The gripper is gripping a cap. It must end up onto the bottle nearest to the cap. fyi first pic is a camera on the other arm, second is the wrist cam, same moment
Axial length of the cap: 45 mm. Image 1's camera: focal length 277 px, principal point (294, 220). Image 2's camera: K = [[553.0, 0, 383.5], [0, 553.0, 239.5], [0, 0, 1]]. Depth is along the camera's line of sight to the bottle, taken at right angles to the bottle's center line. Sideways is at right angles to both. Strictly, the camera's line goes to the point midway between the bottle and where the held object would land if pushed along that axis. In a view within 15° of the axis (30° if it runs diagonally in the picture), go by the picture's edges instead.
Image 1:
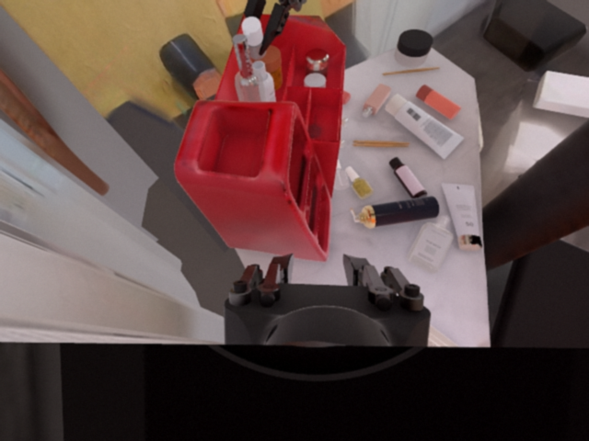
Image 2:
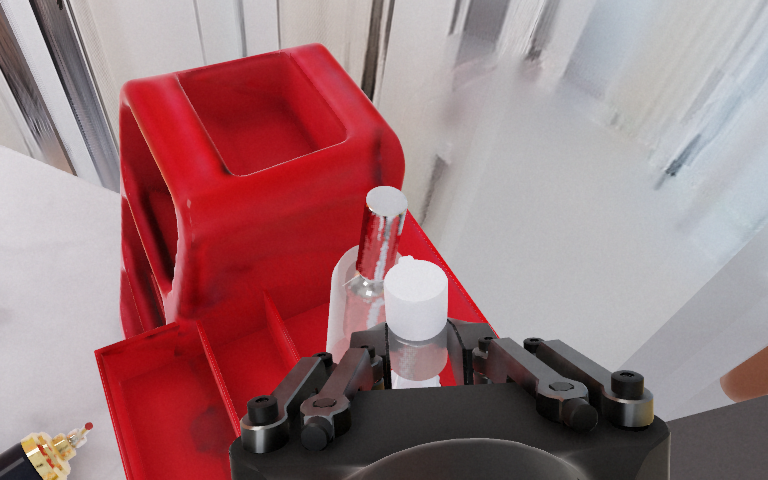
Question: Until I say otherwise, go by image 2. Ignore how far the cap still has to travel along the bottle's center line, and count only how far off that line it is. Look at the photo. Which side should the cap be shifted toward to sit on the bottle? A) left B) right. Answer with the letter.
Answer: B
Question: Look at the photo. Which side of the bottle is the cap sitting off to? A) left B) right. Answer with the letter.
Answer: A
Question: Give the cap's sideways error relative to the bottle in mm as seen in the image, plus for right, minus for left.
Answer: -4.0 mm
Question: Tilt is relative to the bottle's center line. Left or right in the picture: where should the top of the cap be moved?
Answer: Right
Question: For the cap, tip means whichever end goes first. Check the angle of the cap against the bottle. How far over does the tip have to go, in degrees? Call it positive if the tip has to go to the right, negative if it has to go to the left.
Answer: -14°
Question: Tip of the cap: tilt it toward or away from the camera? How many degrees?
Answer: Away, 9°
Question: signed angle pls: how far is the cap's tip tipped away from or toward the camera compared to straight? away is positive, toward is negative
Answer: -9°
